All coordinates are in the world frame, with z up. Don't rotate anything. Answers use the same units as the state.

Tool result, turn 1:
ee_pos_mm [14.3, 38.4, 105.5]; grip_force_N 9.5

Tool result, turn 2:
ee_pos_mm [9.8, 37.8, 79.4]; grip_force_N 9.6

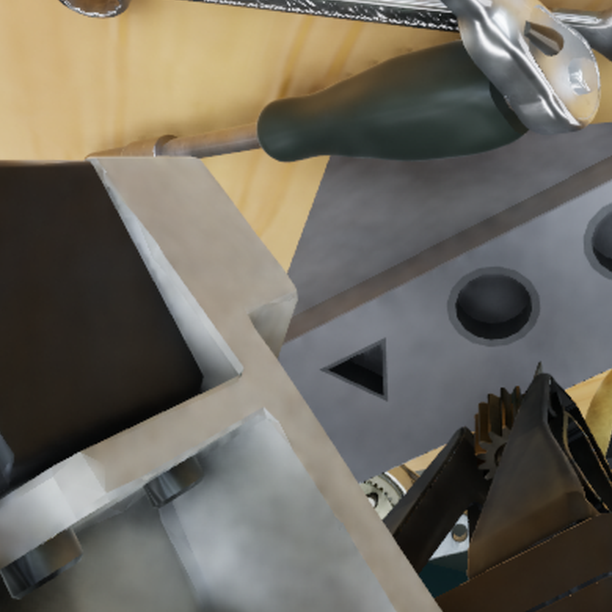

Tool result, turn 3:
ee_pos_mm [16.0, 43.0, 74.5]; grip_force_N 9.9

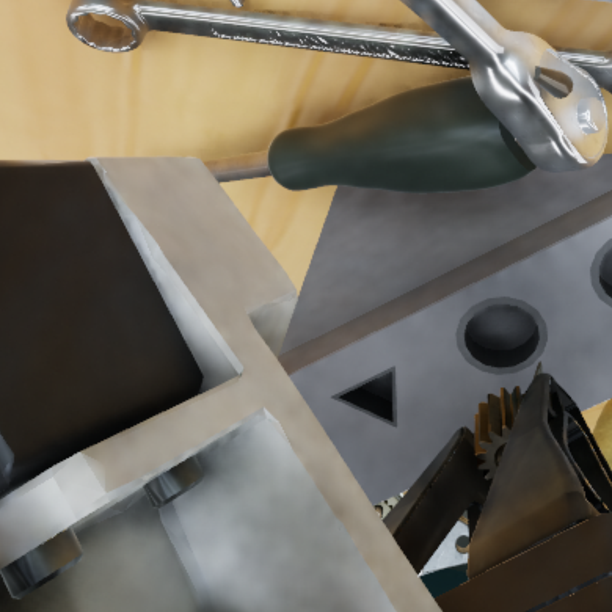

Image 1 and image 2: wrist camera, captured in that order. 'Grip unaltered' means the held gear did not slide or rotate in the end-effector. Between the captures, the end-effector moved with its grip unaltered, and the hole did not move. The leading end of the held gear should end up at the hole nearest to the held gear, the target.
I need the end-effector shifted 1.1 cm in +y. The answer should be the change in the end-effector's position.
[0.0, 11.0, 0.0]

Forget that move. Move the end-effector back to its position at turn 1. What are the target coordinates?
[14.3, 38.4, 105.5]
